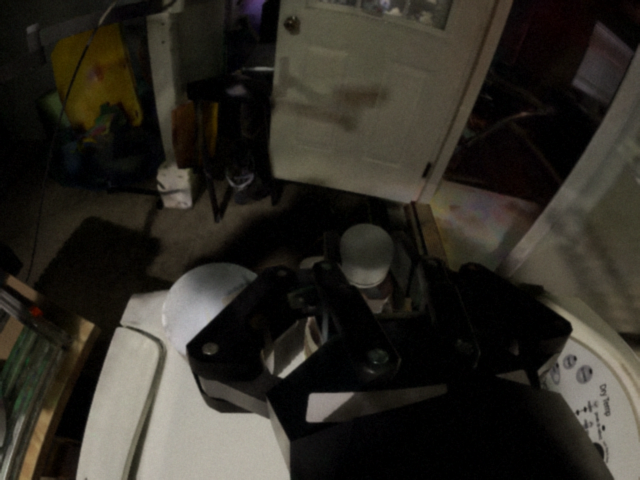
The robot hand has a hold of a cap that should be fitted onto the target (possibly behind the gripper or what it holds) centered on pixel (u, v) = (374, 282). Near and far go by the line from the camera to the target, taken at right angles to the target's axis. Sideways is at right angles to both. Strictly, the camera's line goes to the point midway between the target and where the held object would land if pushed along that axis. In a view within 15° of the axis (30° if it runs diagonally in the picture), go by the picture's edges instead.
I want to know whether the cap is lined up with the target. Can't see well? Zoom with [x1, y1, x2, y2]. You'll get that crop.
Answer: [290, 210, 420, 340]
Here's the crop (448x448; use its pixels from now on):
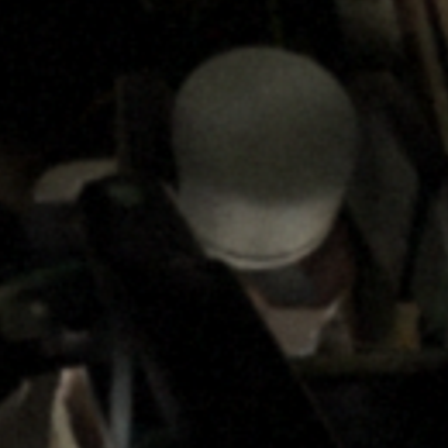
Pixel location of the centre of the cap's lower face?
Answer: (250, 185)
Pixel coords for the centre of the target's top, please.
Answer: (289, 249)
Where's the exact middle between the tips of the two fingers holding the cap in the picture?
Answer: (253, 122)
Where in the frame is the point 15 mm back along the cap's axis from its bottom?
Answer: (265, 140)
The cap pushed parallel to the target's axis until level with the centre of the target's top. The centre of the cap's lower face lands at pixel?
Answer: (236, 218)
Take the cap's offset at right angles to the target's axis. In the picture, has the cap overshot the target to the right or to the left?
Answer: It has overshot to the left.
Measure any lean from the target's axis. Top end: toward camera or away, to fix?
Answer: away
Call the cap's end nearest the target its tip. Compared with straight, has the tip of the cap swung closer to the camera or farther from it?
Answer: farther
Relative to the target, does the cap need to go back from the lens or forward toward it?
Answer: Forward toward the lens, 1.2 mm.
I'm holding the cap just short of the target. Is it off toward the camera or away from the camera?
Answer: It's off away from the camera.
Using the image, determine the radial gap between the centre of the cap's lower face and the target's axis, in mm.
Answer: 10.9
